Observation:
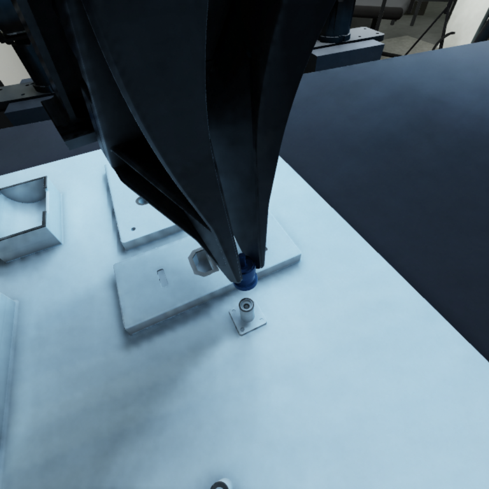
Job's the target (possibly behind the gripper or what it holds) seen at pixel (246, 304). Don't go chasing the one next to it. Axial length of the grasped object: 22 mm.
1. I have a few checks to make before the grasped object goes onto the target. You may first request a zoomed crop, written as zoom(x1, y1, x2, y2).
zoom(200, 230, 300, 330)
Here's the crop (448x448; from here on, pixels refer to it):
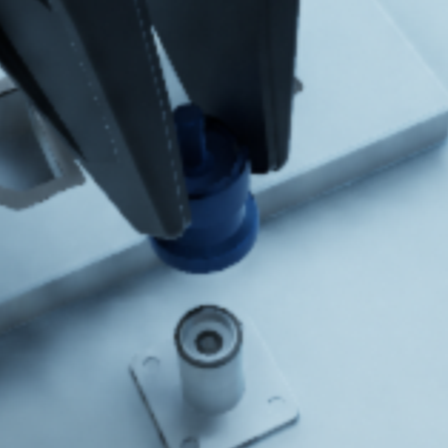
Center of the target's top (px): (208, 334)
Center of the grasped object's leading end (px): (203, 229)
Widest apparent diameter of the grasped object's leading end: 111 px
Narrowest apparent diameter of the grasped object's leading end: 90 px
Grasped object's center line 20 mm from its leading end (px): (188, 122)
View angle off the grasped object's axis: 36°
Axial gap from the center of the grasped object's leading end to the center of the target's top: 8 mm
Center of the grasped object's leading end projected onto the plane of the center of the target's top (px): (206, 259)

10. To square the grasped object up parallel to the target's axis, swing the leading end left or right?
Left

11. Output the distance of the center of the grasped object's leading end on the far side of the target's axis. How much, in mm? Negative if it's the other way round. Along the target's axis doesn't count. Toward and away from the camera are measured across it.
10

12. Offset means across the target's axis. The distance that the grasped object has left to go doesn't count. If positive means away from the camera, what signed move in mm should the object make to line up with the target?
-10 mm

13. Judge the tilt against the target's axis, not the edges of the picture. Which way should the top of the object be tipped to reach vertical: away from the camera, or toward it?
toward

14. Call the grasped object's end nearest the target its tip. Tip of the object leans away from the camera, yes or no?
No
